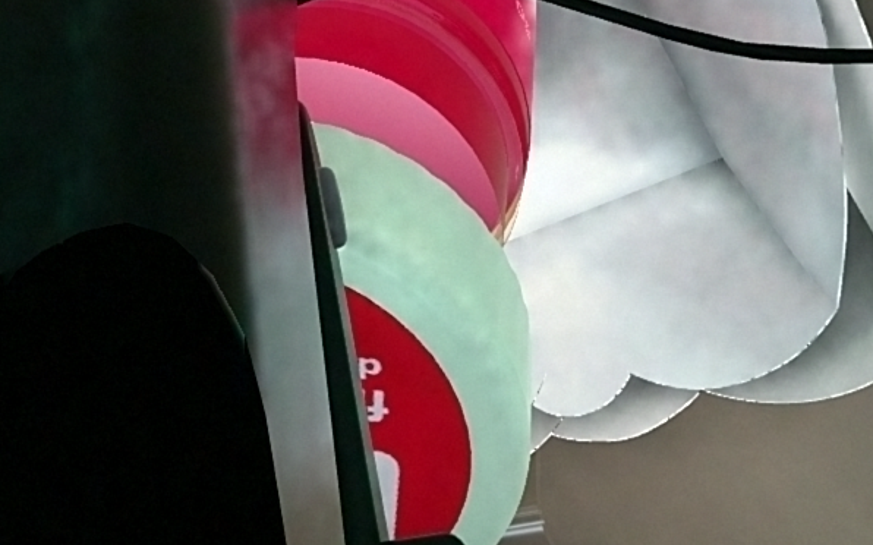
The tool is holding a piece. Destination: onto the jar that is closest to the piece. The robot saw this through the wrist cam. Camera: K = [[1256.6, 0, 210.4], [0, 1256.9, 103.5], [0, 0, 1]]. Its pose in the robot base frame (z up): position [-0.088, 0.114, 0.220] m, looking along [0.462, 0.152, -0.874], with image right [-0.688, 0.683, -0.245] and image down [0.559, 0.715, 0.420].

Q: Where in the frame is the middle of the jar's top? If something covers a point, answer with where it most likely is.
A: (306, 234)
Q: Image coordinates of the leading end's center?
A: (276, 334)
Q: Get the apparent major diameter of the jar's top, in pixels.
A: 389
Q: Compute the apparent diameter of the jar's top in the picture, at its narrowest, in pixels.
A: 326
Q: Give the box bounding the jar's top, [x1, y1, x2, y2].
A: [122, 57, 501, 390]
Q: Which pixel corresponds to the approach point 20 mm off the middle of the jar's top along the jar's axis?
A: (273, 327)
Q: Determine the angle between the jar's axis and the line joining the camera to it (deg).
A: 33
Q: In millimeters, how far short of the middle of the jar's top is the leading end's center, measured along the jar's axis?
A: 17 mm
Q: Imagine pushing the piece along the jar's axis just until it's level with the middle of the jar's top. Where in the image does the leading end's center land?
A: (304, 252)
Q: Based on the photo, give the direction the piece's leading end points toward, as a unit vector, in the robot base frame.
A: [0.01, -0.03, -1.00]
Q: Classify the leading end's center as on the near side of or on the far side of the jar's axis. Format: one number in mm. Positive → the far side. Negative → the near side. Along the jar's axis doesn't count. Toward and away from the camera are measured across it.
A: 3
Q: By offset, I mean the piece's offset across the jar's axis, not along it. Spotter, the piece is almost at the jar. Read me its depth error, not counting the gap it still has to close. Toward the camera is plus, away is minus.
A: -3 mm
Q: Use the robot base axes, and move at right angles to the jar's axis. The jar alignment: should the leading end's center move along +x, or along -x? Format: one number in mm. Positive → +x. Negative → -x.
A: -2
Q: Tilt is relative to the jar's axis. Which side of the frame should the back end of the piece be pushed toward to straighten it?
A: Left
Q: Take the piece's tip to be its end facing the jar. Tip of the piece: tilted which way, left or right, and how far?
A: 2° to the left
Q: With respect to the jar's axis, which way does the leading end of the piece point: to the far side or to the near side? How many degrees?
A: 0 degrees
